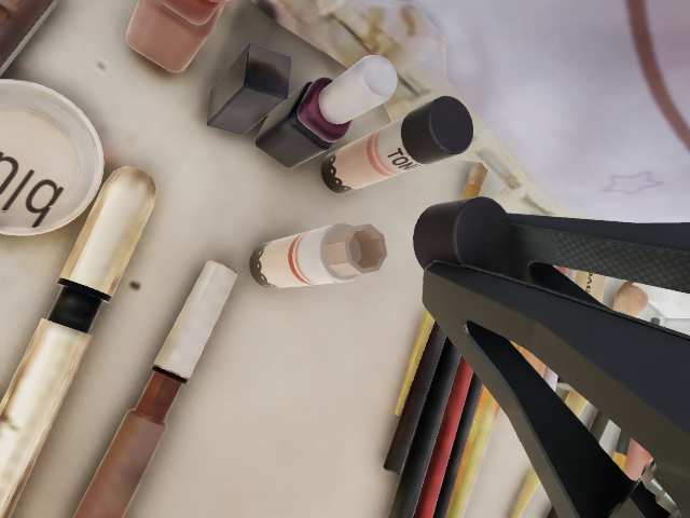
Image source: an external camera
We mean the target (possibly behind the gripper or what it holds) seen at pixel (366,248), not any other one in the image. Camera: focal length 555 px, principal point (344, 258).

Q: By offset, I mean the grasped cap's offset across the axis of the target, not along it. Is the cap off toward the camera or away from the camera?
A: away from the camera
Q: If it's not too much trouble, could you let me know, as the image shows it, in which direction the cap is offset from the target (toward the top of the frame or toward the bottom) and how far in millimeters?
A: Toward the bottom of the frame, 1.5 mm
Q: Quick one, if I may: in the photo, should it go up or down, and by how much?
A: Up, 1.5 mm
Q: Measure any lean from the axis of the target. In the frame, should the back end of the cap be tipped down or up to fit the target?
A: up
